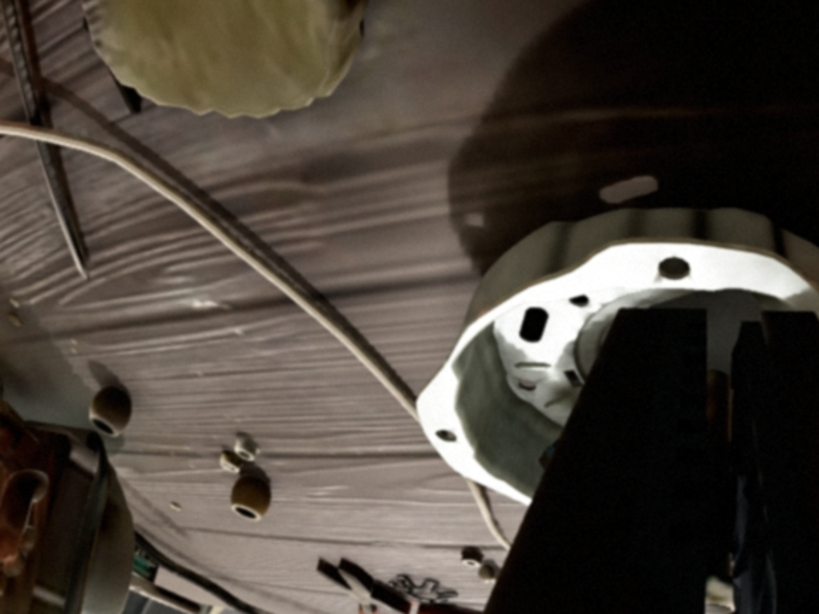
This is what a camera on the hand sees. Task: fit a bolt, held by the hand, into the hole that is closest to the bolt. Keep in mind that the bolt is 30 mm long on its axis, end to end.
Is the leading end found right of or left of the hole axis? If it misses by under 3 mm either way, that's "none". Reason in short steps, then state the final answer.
Leading end at [713, 376], hole at [674, 268]
Gap along the axis ≈ 17.4 mm
Pushed straight in, it lands at [712, 277]
Its miss has a component of 38.3 px right
Scale that way ≈ 7.12 px/mm
Offset = 38.3 / 7.12 = 5.4 mm
Answer: Right

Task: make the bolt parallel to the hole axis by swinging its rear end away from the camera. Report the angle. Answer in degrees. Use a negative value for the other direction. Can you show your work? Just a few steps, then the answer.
Leading end at [713, 376]
30 mm back along its center line: [711, 608]
If it were straight, that would be at [715, 608]
The difference has a component of 0.2 px away from the camera
At about 2.97 px/mm, that's 0.2 / 2.97 = 0.1 mm
Its rear end leans asin(0.1 / 30) = 0° that way
Answer: 0

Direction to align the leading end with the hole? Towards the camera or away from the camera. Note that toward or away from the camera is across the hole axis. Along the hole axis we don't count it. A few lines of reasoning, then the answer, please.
Leading end at [713, 376], hole at [674, 268]
Gap along the axis ≈ 17.4 mm
Pushed straight in, it lands at [712, 277]
Its miss has a component of 8.4 px away from the camera
Scale that way ≈ 5.06 px/mm
Offset = 8.4 / 5.06 = 1.7 mm
Answer: Towards
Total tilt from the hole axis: 1°
